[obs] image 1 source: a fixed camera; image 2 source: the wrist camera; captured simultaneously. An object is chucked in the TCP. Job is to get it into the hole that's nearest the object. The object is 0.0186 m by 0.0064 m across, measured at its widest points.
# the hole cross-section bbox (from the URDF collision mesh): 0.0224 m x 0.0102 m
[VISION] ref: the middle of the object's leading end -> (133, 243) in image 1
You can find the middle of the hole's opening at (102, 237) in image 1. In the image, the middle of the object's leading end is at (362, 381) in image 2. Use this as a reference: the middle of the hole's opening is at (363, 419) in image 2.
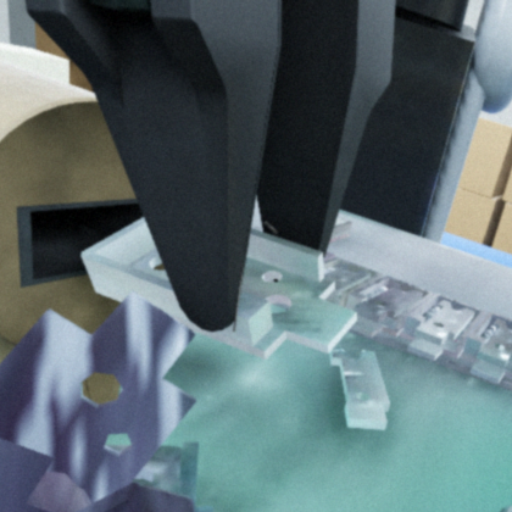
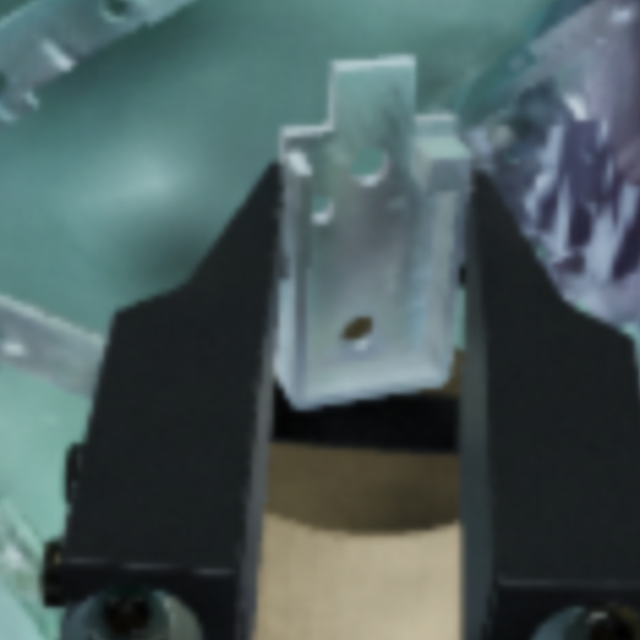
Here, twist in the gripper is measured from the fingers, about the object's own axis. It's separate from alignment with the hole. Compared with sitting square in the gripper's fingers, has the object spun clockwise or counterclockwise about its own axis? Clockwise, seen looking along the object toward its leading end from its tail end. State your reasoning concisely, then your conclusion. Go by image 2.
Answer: Across its leading end, its midline runs from (282, 393) to (438, 368)
Square in the fingers, that would run from (279, 376) to (444, 385)
So it's rolled about 20° counterclockwise
Final answer: Counterclockwise

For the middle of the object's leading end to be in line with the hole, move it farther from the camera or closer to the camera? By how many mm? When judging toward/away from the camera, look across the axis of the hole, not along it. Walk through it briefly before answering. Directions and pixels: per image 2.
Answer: Image 2: leading end at (362, 381), hole at (363, 419)
Image 1: leading end at (133, 243), hole at (102, 237)
Let g be the gap along the axis, d the offset away from image 2's camera, and s the offset to the right in image 2
s ≈ -0.5 mm
In image 2 it looks 4.3 mm out along the axis: 0.81 g + 0.59 d = 4.3
In image 1 it looks -1.0 mm across the axis (down is positive): 0.9 d + 0.44 s = -1.0
Solving: g = 5.9 mm, d = -0.9 mm
Final answer: Farther, 0.9 mm

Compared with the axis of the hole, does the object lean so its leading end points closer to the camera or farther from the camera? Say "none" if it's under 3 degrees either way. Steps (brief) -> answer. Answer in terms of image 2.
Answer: Leading end at (362, 381)
30 mm back along its center line: (377, 142)
If it were straight, that would be at (383, 137)
The difference has a component of 5.0 px closer to the camera
At about 3.98 px/mm, that's 5.0 / 3.98 = 1.3 mm
Its tail end leans asin(1.3 / 30) = 2° that way, so its leading end points farther from the camera
Final answer: none

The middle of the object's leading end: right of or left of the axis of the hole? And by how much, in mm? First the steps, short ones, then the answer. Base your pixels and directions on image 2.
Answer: Leading end at (362, 381), hole at (363, 419)
Gap along the axis ≈ 6.0 mm
Pushed straight in, it lands at (358, 423)
Its miss has a component of 4.0 px left
Scale that way ≈ 8.7 px/mm
Offset = 4.0 / 8.7 = 0.5 mm
Final answer: Left, 0.5 mm

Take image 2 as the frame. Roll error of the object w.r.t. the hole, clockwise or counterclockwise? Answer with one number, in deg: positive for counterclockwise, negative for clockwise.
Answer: 20

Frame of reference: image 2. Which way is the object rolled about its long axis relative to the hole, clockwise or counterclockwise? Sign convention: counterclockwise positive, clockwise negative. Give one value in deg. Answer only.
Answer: 20
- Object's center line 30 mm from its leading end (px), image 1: (295, 302)
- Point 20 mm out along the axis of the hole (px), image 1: (201, 280)
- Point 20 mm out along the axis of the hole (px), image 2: (376, 269)
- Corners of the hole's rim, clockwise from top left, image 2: (269, 386), (458, 400), (461, 452), (262, 437)
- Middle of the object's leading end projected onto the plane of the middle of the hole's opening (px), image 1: (104, 231)
